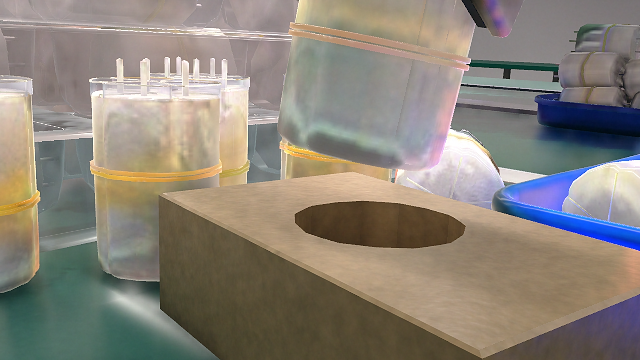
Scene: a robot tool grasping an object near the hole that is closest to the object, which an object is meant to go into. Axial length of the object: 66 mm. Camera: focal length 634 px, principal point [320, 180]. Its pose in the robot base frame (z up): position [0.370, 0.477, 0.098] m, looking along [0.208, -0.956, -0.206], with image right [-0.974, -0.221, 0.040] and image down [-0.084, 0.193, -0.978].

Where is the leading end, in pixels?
[356, 150]
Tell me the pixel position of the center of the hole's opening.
[378, 221]
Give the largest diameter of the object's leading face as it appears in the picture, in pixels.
164 px
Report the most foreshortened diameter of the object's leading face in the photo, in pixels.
24 px
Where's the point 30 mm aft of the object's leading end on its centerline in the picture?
[384, 18]
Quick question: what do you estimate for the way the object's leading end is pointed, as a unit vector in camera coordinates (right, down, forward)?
[-0.20, 0.96, 0.20]
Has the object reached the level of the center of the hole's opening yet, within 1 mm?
No
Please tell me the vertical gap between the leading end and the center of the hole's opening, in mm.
16.1 mm
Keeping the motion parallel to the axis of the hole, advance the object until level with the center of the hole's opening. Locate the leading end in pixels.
[352, 218]
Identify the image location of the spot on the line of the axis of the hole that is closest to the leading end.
[382, 153]
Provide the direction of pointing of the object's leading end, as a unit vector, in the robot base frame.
[0.15, 0.04, -0.99]
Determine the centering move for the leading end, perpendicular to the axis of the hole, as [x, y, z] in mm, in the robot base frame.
[-6.2, 0.6, 0.0]
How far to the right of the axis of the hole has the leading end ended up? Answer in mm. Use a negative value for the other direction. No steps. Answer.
-6.0
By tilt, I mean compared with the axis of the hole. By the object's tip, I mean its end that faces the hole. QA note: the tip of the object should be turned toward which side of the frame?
Right
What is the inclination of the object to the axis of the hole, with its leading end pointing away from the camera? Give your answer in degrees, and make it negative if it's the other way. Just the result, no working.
-1
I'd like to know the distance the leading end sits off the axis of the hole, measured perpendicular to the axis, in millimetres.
6.2 mm
